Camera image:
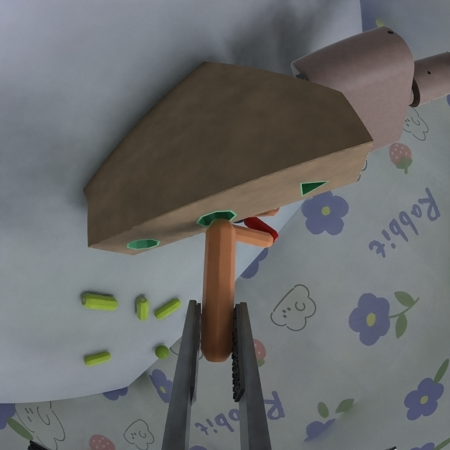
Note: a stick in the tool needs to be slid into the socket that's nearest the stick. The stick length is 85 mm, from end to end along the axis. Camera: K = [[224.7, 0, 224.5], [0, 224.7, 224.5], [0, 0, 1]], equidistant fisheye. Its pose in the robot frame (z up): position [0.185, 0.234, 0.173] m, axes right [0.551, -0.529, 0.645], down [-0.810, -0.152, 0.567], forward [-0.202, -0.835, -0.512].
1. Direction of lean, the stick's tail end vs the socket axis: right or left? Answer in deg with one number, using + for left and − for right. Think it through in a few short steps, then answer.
Leading end at (221, 221)
50 mm back along its center line: (218, 302)
If it were straight, that would be at (238, 300)
The difference has a component of 20.6 px left
At about 1.72 px/mm, that's 20.6 / 1.72 = 12.0 mm
Its tail end leans asin(12.0 / 50) = 14° that way, so its leading end points right
=> 14
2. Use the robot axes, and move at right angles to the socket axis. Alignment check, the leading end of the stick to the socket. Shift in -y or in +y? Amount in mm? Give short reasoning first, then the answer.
Move right ≈ -2.4 mm, along [0.71, -0.50, 0.50]
Move away from the camera ≈ -2.1 mm, along [-0.41, -0.86, -0.29]
y: -2.4 × -0.5 + -2.1 × -0.86 = 3.0 mm
=> +y, 3.0 mm
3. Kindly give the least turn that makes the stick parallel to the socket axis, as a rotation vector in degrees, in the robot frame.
[8, 10, 5]
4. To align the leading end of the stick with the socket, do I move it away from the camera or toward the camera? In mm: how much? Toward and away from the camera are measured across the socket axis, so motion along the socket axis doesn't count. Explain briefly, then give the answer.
Leading end at (221, 221), socket at (216, 218)
Gap along the axis ≈ 1.6 mm
Pushed straight in, it lands at (220, 219)
Its miss has a component of 1.1 px away from the camera
Scale that way ≈ 0.53 px/mm
Offset = 1.1 / 0.53 = 2.1 mm
=> Toward, 2.1 mm
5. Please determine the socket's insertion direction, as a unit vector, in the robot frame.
[0.58, 0.00, -0.82]
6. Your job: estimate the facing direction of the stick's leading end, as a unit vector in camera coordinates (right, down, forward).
[0.03, -0.94, 0.35]
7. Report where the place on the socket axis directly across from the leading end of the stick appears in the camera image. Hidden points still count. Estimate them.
(217, 221)
